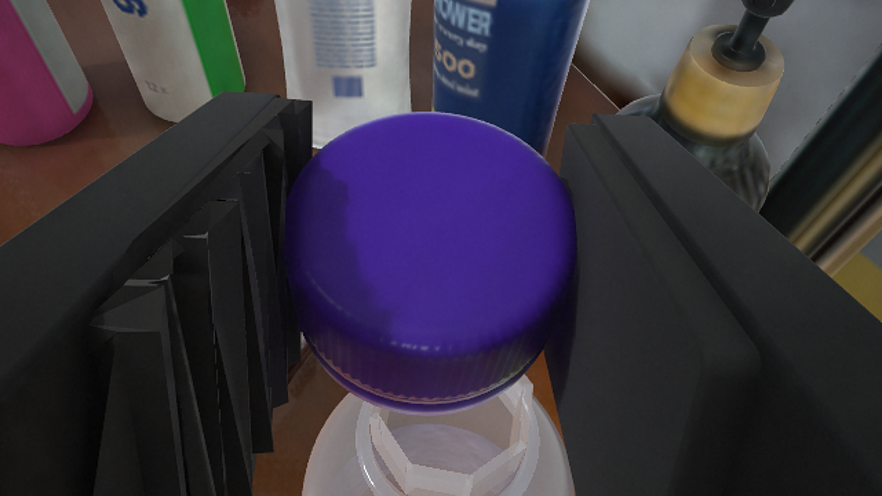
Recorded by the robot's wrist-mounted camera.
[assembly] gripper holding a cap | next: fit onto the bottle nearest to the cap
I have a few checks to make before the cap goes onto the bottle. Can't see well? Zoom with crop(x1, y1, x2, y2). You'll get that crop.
crop(200, 36, 660, 496)
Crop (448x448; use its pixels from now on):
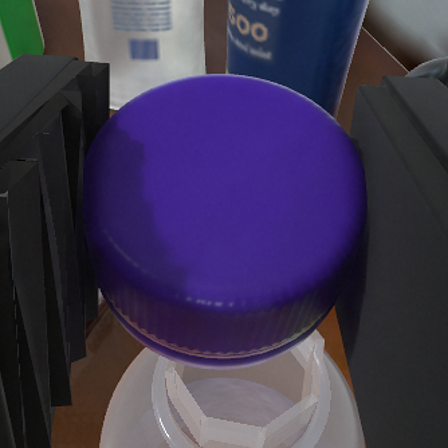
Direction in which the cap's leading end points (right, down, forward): [-0.06, 0.55, 0.83]
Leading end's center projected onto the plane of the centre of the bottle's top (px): [216, 336]
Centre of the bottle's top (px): [245, 355]
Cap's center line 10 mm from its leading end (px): [223, 207]
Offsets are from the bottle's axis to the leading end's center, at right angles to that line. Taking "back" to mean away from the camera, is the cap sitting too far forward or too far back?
too far back
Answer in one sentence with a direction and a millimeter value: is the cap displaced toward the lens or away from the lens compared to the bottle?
It is displaced 2.6 mm away from the lens.
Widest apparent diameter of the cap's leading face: 245 px
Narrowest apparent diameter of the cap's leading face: 214 px
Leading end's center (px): [220, 252]
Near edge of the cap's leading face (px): [206, 370]
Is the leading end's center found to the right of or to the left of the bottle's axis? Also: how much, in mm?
Left, 4.8 mm
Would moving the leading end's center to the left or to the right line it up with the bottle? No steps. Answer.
Right
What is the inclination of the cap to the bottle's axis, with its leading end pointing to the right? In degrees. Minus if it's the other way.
-1
